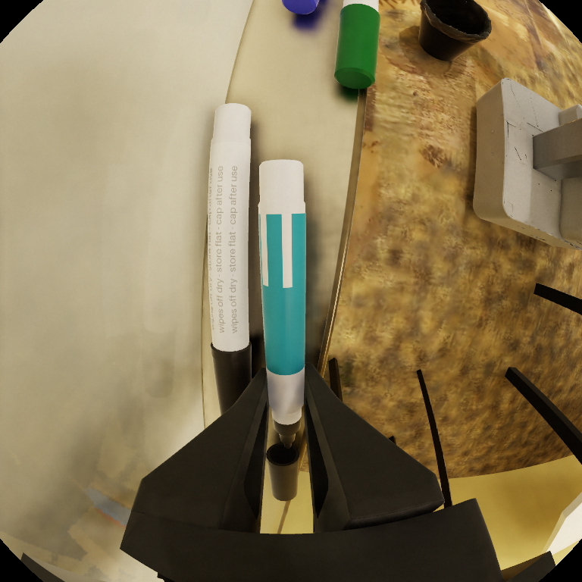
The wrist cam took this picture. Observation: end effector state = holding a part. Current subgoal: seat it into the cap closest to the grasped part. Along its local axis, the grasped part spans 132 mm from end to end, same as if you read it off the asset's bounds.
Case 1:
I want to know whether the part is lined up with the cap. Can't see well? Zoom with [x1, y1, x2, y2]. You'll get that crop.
[230, 390, 330, 490]
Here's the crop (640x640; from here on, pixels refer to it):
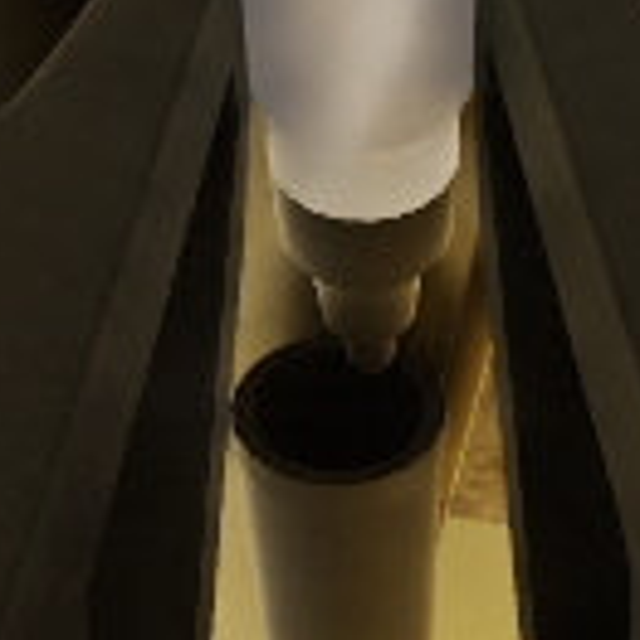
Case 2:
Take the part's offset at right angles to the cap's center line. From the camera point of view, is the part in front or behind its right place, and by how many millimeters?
Behind, 2.1 mm
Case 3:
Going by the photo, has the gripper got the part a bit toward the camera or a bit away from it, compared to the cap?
A bit away from the camera, 2.1 mm.
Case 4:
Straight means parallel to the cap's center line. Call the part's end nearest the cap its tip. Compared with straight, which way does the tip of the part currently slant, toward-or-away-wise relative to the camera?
Away from the camera
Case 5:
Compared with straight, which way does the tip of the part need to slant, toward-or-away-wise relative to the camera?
Toward the camera
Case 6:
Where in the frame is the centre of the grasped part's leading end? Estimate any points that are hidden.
(370, 367)
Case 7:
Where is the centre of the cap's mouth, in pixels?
(338, 407)
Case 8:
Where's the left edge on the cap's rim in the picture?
(250, 408)
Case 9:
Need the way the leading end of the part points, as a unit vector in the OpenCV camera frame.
[0.01, 0.94, 0.33]
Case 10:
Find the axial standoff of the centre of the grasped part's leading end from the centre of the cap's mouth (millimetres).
2.8 mm
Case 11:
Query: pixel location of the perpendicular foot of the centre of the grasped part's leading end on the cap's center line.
(337, 385)
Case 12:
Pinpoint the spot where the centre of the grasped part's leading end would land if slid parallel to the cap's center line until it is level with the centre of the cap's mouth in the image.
(371, 388)
